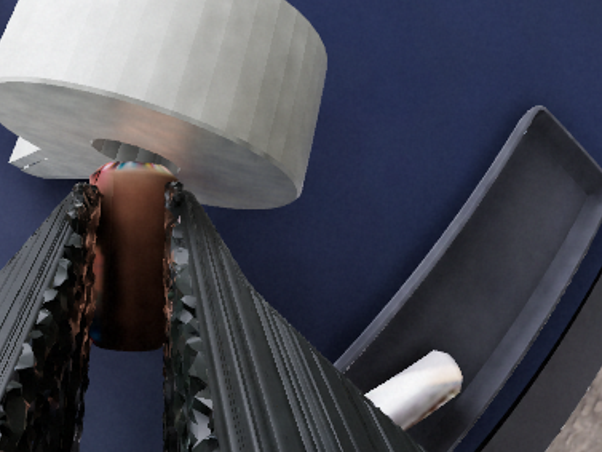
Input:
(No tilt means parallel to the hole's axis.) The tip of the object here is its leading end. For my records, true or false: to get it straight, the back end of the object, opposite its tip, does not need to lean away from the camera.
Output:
True
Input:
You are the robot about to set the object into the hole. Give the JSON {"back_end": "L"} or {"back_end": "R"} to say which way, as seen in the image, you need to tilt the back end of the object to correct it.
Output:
{"back_end": "L"}
